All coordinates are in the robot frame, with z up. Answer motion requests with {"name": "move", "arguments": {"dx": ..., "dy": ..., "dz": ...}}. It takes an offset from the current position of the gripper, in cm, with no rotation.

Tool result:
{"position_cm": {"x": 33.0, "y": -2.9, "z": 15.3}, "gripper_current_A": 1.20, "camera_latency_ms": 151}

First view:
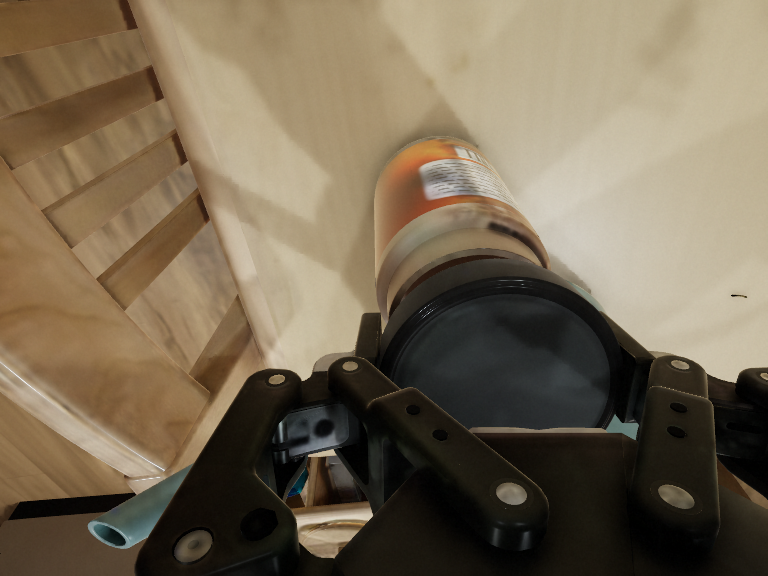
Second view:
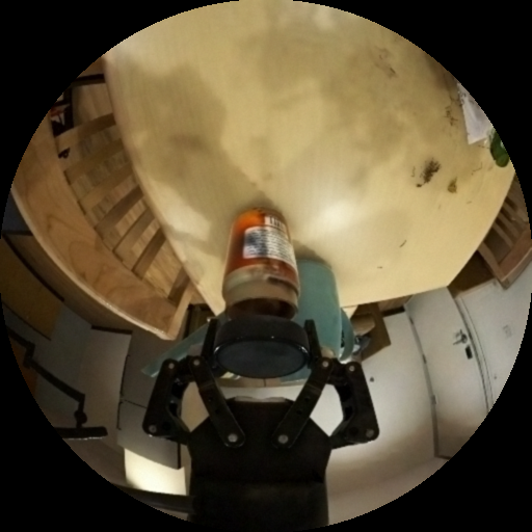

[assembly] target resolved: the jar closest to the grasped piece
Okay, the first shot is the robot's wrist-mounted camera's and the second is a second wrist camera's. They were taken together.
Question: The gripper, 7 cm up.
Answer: {"name": "move", "arguments": {"dx": 0.0, "dy": 0.0, "dz": 7.0}}
